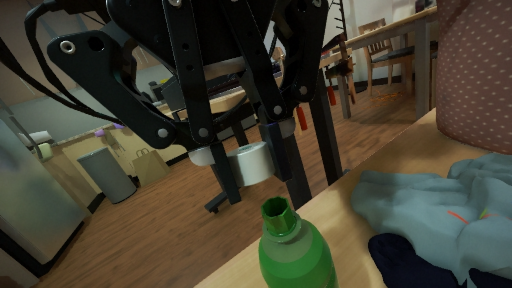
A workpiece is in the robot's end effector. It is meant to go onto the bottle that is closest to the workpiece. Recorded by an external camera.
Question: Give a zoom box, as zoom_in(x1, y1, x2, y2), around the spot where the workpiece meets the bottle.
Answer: zoom_in(180, 110, 330, 260)
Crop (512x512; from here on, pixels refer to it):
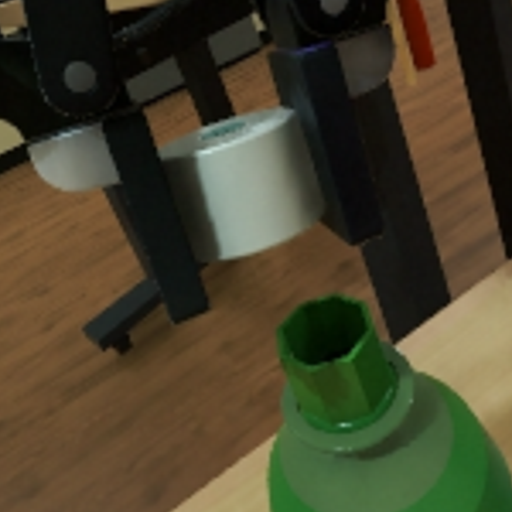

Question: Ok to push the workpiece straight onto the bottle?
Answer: Not yet. Tilt the workpiece's rear end 3 degrees left and 11 degrees to the near side, pivoting on its lower end. Move the workpiece 6 mm right and 8 mm to the far side. Then slide it straight on.

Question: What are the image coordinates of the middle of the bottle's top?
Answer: (323, 329)

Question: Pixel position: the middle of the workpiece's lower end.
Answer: (255, 227)

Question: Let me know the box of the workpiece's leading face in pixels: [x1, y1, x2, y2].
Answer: [183, 196, 326, 263]

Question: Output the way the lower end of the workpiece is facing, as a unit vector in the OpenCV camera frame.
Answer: [0.30, 0.94, 0.14]

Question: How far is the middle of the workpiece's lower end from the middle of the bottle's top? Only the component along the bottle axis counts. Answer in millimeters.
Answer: 37 mm

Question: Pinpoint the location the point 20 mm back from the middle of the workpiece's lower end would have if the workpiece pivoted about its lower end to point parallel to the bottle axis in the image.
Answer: (219, 140)

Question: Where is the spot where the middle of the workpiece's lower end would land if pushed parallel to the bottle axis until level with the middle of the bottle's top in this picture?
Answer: (310, 362)

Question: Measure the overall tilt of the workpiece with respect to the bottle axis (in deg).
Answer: 12 degrees
